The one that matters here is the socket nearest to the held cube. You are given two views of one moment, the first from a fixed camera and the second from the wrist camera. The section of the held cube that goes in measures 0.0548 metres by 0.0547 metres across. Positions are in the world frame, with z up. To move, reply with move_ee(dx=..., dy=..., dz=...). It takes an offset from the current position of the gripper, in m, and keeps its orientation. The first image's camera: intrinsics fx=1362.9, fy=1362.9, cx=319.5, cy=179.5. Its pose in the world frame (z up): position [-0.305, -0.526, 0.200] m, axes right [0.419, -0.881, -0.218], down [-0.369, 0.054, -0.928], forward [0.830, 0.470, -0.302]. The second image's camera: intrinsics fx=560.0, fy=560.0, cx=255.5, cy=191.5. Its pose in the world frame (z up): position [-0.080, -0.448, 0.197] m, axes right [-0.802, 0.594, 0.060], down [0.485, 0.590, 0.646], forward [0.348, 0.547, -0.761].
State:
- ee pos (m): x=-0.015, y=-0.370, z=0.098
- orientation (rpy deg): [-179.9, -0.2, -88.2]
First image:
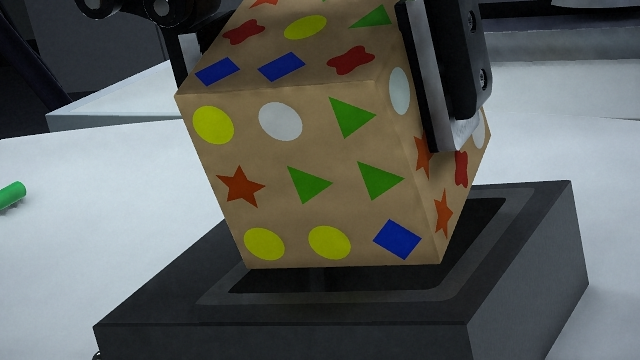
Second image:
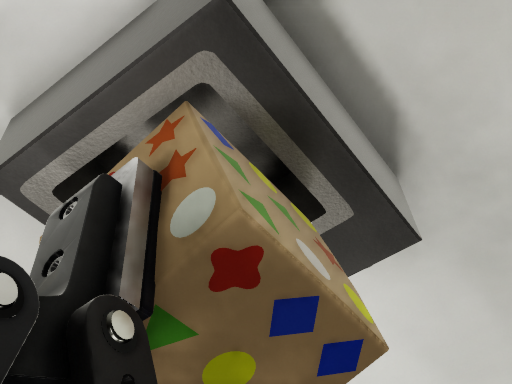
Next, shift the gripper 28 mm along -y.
move_ee(dx=0.000, dy=-0.028, dz=0.000)
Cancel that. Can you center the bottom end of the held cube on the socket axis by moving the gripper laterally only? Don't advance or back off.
move_ee(dx=-0.002, dy=0.002, dz=0.000)
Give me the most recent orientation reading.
[-179.9, -0.2, -88.2]
